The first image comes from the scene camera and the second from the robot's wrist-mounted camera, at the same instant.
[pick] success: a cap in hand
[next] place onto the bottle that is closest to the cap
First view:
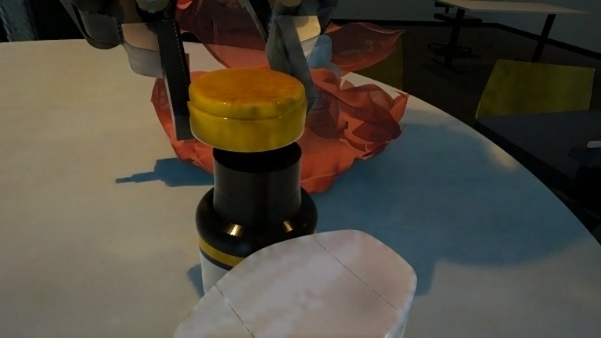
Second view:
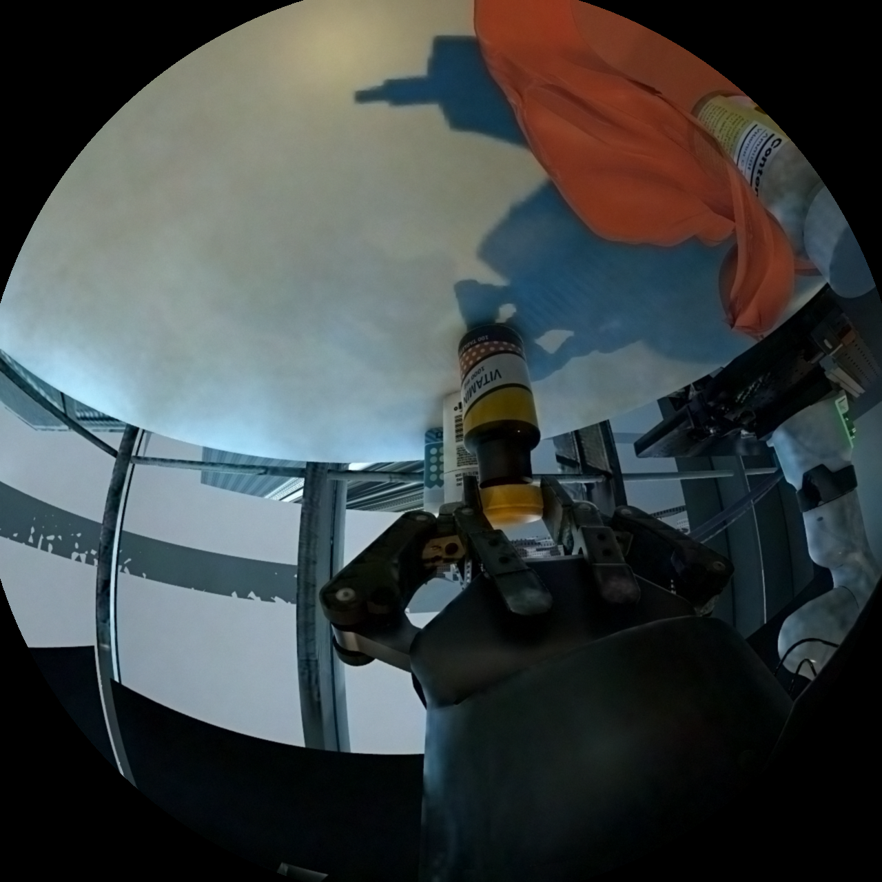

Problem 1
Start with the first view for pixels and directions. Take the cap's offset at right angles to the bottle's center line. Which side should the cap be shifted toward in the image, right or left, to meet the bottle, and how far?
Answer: Right, 3.1 mm

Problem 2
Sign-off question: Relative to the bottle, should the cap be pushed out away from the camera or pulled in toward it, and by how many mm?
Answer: In toward the camera, 5.3 mm

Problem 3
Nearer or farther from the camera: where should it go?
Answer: nearer

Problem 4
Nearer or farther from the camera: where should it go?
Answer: nearer
